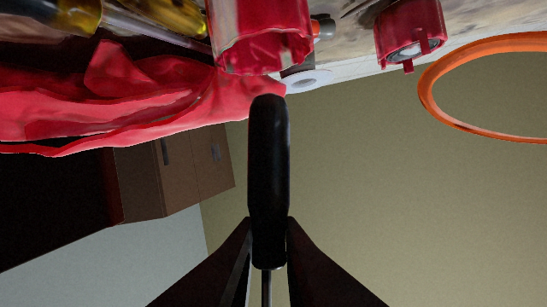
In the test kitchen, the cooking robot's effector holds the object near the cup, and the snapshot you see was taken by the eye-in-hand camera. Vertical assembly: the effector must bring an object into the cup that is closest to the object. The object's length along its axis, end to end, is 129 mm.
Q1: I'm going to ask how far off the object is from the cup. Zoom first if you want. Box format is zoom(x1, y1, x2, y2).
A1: zoom(160, 0, 410, 250)
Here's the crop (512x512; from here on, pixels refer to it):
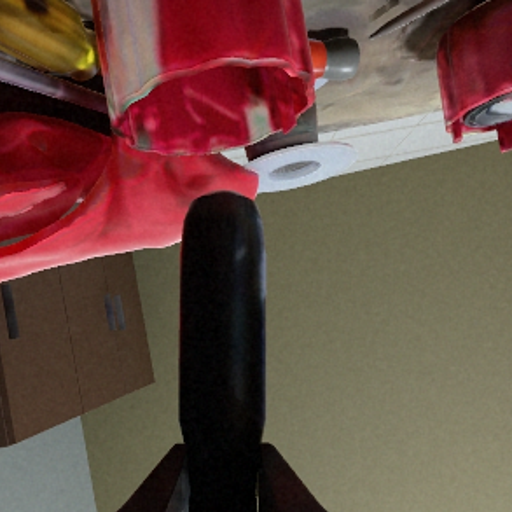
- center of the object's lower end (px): (223, 196)
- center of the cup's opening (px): (216, 116)
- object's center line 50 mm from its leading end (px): (223, 403)
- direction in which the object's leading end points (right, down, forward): [0.00, -0.99, 0.12]
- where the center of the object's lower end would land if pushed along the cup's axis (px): (208, 117)
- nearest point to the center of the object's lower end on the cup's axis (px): (230, 195)

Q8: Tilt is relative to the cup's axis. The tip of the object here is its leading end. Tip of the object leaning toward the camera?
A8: No

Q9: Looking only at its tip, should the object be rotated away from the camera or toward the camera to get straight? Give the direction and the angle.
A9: Toward the camera, 6°

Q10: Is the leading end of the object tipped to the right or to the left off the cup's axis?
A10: right

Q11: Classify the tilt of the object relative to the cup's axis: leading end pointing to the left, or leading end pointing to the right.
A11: right
